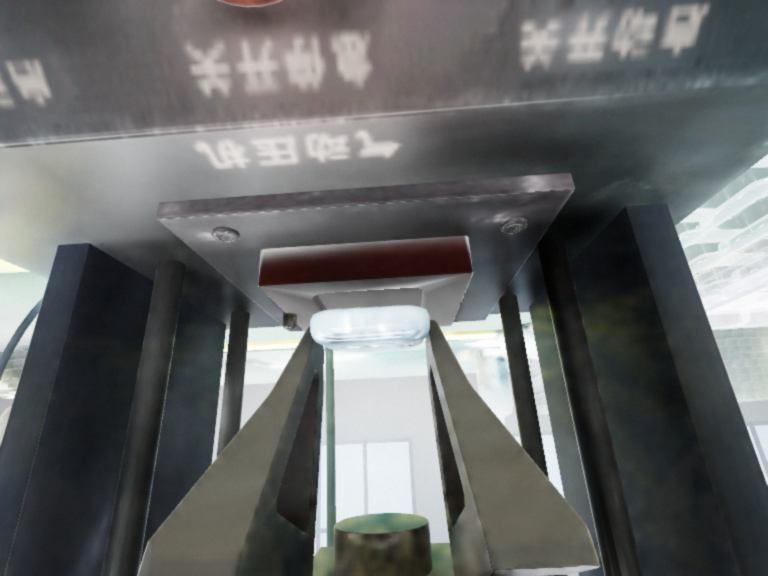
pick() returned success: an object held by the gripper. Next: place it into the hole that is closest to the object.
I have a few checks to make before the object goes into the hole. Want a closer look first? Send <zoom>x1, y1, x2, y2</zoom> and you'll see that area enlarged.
<zoom>160, 30, 570, 440</zoom>
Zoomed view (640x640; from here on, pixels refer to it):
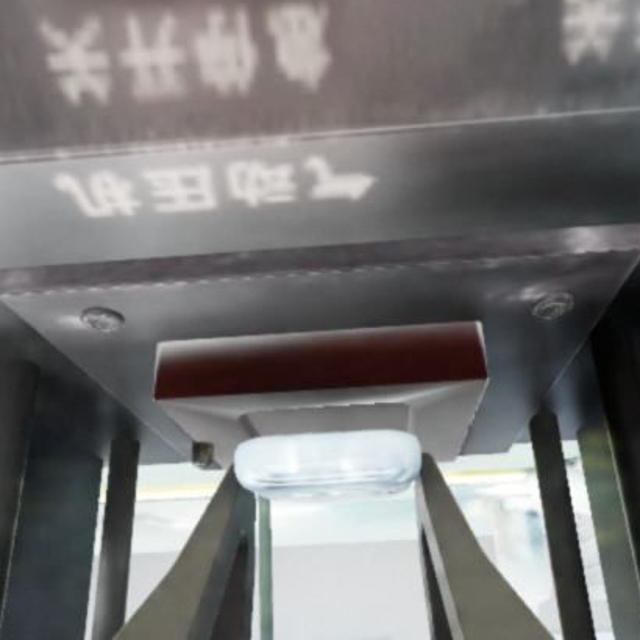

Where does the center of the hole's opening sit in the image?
(332, 437)

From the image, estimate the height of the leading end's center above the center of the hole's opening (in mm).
14

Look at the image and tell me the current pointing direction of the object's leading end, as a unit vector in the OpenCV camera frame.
[-0.05, -0.97, 0.24]

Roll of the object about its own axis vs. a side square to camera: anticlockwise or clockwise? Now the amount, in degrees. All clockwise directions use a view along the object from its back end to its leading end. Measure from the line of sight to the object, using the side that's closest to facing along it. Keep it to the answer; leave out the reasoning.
3° anticlockwise

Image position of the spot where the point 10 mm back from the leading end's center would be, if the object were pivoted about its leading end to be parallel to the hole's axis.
(332, 491)

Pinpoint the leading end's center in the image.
(331, 449)

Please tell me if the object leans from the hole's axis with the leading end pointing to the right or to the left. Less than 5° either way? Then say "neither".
neither

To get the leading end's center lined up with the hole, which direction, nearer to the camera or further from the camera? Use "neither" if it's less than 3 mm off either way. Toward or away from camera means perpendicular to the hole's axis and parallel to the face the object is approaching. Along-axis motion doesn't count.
further

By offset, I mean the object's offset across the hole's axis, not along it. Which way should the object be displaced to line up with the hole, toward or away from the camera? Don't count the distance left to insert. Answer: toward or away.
away

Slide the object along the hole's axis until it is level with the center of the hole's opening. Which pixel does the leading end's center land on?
(329, 395)

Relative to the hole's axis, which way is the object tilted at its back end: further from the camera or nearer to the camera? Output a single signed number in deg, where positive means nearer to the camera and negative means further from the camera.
-7

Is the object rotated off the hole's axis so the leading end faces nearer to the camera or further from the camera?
nearer
